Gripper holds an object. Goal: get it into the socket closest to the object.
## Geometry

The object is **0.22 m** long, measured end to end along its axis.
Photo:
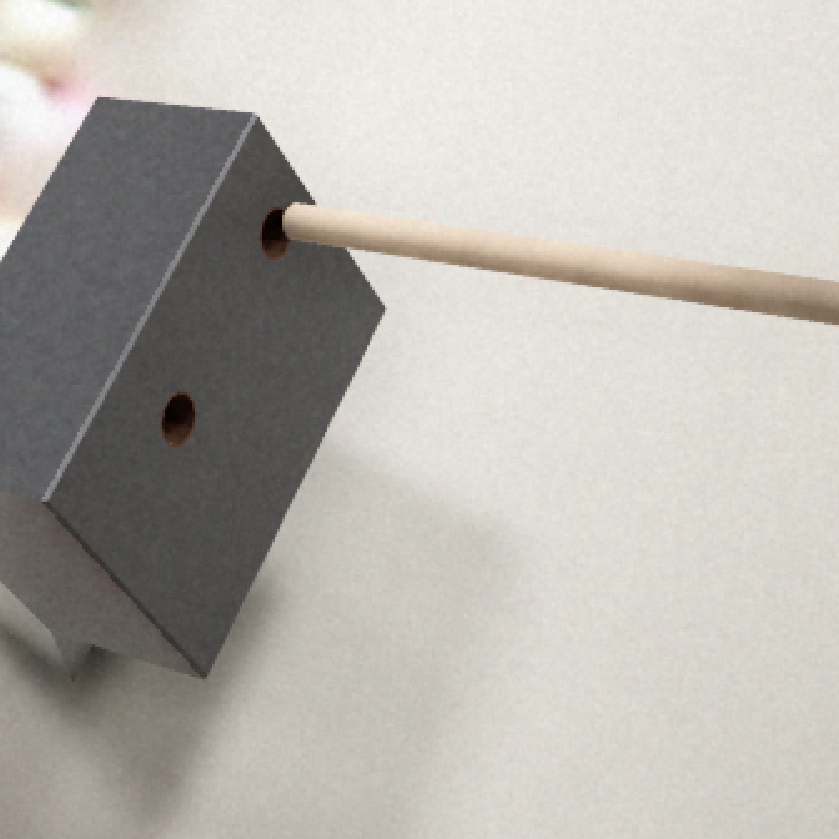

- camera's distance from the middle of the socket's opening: 25.5 cm
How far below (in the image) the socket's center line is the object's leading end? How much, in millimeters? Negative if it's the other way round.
-1.6
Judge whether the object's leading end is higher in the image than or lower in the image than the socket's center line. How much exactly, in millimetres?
higher, 1.6 mm
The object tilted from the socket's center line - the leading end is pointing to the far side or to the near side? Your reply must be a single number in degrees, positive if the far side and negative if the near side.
-1
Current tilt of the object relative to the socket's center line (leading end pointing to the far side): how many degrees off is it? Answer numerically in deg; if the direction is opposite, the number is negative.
-1
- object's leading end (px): [290, 220]
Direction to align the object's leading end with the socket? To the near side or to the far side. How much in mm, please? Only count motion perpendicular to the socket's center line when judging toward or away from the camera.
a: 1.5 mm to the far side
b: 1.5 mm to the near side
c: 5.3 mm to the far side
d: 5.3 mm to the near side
a
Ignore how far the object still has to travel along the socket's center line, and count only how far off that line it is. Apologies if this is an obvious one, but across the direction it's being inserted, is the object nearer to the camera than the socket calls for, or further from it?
nearer
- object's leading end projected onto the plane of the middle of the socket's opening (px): [270, 217]
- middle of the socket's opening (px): [275, 233]
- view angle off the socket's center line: 55°
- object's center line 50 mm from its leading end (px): [711, 286]
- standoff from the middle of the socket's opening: 2.8 mm
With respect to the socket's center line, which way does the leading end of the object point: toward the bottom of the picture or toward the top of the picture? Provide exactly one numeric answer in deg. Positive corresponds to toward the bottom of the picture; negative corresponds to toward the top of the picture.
-1
